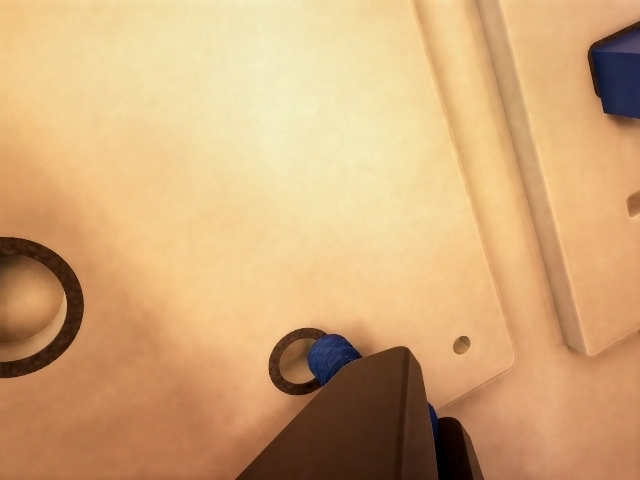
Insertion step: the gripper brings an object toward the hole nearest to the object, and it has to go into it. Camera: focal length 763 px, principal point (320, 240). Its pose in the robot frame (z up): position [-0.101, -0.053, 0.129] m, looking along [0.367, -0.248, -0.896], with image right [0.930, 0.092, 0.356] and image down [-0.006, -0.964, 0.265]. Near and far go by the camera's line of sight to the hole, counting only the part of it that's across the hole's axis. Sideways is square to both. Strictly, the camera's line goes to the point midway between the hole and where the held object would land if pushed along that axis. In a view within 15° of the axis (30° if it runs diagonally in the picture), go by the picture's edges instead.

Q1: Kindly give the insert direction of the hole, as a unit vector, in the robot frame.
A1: [0.00, 0.00, -1.00]

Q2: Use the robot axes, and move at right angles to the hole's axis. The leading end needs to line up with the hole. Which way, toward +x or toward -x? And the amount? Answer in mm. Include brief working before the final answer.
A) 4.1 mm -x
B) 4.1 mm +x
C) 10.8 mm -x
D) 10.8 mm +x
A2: Move to the right ≈ -4.1 mm, along [0.74, 0.67, 0.00]
Move further from the camera ≈ -1.6 mm, along [0.67, -0.74, 0.00]
x: -4.1 × 0.74 + -1.6 × 0.67 = -4.1 mm
Answer: A

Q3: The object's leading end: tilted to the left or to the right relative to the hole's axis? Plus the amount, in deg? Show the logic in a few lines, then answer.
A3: Leading end at (328, 354)
10 mm back along its center line: (350, 380)
If it were straight, that would be at (350, 379)
The difference has a component of 1.4 px to the left
At about 6.19 px/mm, that's 1.4 / 6.19 = 0.2 mm
Its back end leans asin(0.2 / 10) = 1° that way, so its leading end points to the right
Answer: 1 degree right

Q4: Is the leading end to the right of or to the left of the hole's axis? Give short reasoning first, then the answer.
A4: Leading end at (328, 354), hole at (303, 361)
Gap along the axis ≈ 1.1 mm
Pushed straight in, it lands at (326, 352)
Its miss has a component of 23.4 px to the right
Scale that way ≈ 5.77 px/mm
Offset = 23.4 / 5.77 = 4.1 mm
Answer: right

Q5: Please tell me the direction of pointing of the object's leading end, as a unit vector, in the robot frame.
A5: [0.01, 0.03, -1.00]

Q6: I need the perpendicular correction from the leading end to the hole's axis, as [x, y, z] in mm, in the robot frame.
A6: [-4.1, -1.5, 0.0]
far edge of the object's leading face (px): (341, 369)
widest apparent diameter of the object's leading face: 48 px
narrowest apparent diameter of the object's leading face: 39 px
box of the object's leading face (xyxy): [306, 332, 350, 376]
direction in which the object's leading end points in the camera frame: [-0.35, -0.29, 0.89]
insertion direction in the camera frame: [-0.36, -0.26, 0.90]
